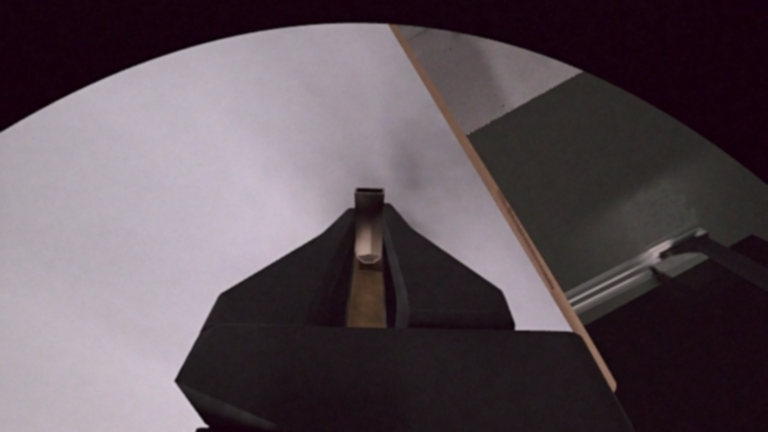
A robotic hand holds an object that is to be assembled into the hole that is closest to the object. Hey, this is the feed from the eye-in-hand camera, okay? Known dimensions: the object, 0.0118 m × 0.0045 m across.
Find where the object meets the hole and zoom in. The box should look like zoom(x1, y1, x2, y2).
zoom(280, 170, 390, 280)
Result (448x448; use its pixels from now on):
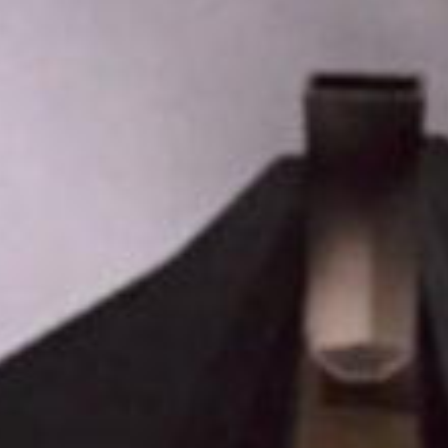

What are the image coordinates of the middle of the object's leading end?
[361, 366]

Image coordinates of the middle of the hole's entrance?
[377, 388]

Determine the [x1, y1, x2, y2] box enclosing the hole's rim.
[319, 360, 434, 417]

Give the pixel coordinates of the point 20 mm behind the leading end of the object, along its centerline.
[363, 226]

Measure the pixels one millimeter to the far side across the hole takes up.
7.5

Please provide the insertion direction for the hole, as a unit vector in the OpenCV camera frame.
[-0.19, 0.61, 0.77]

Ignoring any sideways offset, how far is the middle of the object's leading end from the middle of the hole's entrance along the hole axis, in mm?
5.2 mm

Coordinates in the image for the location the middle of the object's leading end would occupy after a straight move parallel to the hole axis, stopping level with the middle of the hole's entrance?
[355, 389]

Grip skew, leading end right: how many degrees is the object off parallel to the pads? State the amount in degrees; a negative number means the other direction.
0

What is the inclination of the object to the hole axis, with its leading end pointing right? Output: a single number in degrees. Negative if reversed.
11

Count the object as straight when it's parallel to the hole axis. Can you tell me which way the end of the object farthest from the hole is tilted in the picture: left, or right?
Left

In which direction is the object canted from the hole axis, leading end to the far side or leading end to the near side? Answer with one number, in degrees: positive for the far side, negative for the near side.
-13

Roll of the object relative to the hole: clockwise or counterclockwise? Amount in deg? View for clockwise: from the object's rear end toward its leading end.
0 degrees

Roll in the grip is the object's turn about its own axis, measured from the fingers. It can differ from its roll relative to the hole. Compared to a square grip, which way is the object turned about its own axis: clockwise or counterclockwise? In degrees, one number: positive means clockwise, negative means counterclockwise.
0

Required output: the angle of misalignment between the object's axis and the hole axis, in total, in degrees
17
